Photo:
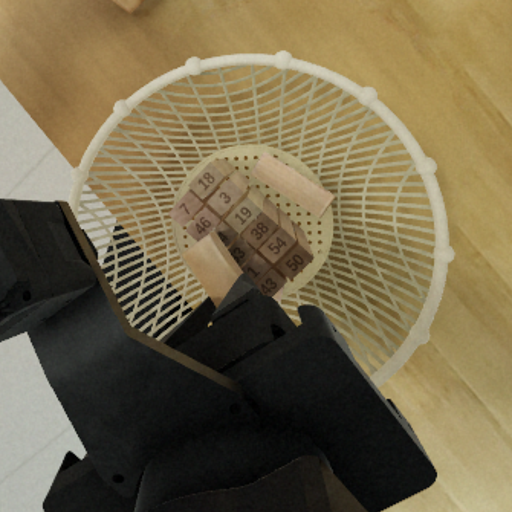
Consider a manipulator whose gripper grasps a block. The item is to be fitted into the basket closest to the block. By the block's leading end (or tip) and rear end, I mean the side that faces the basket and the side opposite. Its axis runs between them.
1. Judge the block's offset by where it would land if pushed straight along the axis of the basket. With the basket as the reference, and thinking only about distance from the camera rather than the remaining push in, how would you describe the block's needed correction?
Closer to the camera

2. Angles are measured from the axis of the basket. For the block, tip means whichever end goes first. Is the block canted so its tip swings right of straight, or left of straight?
Right

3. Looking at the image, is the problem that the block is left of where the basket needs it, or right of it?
It's left of it.

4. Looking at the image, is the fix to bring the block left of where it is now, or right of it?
The fix is to bring it right.

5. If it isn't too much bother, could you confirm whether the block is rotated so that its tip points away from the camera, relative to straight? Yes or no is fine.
Yes

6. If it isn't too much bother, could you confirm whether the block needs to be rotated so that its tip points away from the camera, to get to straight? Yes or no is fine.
No
